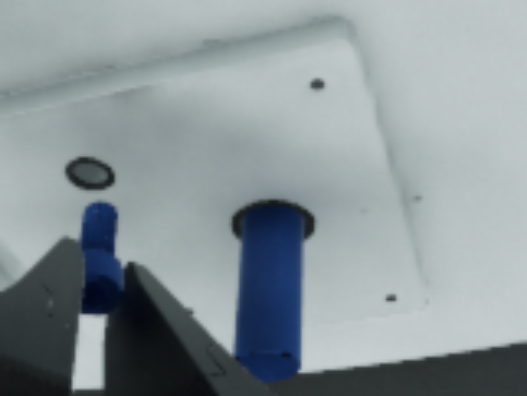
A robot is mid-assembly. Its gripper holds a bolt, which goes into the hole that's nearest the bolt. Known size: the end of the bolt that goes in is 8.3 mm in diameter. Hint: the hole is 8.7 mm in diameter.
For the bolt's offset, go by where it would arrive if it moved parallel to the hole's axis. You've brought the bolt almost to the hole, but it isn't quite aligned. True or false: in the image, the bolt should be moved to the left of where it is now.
True
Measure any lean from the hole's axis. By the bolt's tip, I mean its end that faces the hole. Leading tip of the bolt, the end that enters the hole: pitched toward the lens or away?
Away
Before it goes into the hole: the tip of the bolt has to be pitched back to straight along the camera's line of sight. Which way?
Toward the lens
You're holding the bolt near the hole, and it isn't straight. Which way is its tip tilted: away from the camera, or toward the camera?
away
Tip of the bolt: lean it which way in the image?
Right
